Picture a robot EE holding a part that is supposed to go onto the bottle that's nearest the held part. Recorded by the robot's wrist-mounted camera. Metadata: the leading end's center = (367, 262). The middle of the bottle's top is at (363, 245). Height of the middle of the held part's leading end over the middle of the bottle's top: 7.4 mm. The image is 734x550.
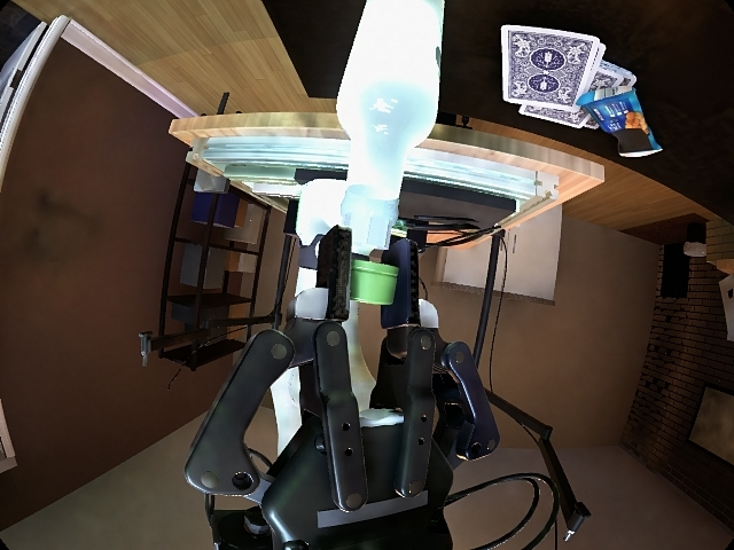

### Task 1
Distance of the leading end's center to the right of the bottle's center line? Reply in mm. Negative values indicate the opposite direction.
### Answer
3

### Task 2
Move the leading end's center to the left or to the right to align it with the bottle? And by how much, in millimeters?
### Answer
left, 3 mm

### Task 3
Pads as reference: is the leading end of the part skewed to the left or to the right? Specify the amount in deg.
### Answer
0°

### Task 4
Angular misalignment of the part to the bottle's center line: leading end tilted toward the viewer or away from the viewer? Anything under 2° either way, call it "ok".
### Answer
ok

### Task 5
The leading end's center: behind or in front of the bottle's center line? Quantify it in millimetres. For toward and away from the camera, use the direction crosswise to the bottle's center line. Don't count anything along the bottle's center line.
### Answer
Hard to tell from this view: somewhere between 19 mm in front and 5 mm behind. A closer look or another angle would help.
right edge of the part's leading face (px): (398, 268)
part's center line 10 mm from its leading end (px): (363, 285)
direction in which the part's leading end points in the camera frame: [0.16, -0.99, 0.00]
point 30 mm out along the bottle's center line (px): (352, 312)
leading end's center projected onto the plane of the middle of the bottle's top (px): (370, 245)
